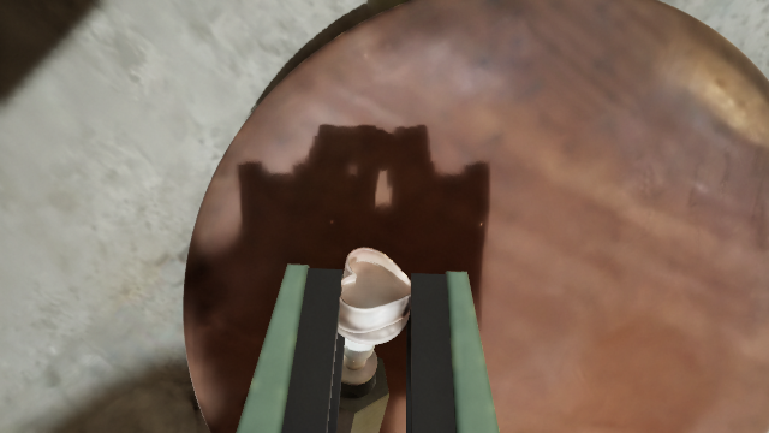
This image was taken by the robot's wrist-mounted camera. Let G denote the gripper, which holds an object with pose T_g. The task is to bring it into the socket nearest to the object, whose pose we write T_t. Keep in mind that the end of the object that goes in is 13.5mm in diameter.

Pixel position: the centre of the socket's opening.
(350, 376)
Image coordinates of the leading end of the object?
(353, 363)
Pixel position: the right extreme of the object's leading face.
(376, 368)
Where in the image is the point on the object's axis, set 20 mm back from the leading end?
(361, 328)
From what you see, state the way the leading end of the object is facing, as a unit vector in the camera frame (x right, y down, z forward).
[-0.16, 0.67, 0.73]
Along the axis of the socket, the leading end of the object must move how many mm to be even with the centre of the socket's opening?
5.5 mm
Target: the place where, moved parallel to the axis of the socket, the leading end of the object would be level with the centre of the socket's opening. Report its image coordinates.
(350, 375)
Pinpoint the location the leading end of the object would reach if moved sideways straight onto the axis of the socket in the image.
(352, 363)
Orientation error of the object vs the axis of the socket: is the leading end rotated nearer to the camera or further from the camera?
Further
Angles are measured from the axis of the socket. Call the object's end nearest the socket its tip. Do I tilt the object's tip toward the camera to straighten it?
Yes.
